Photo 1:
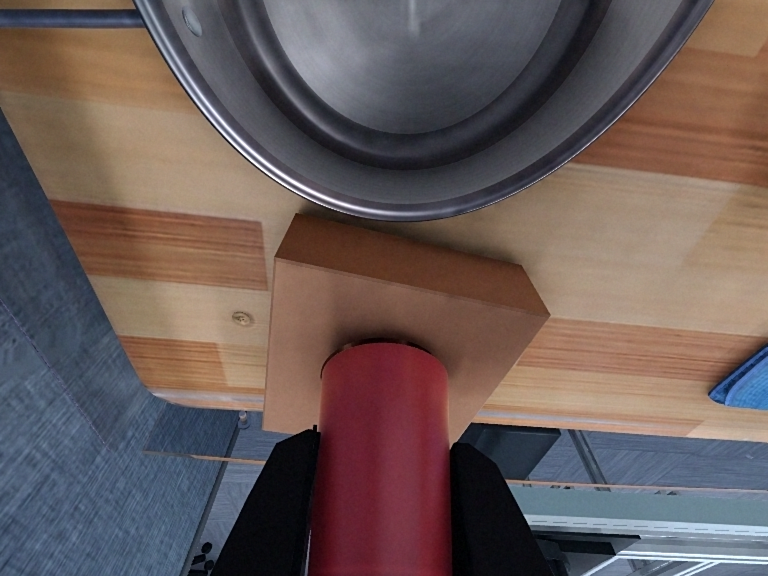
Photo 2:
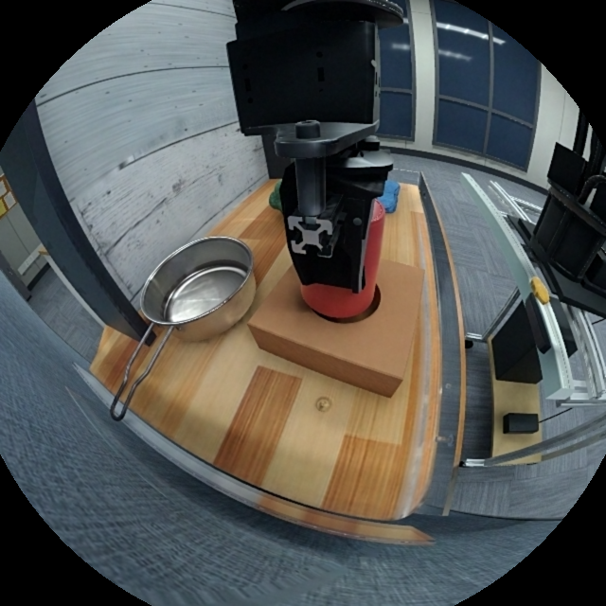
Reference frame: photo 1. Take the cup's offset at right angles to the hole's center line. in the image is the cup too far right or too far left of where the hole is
too far right
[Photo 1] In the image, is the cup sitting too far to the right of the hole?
Yes
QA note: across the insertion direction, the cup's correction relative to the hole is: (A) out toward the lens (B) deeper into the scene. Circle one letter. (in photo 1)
B
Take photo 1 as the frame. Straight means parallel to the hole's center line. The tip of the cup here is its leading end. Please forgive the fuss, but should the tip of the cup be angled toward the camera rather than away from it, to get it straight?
No
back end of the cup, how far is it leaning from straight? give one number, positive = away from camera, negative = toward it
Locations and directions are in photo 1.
+6°
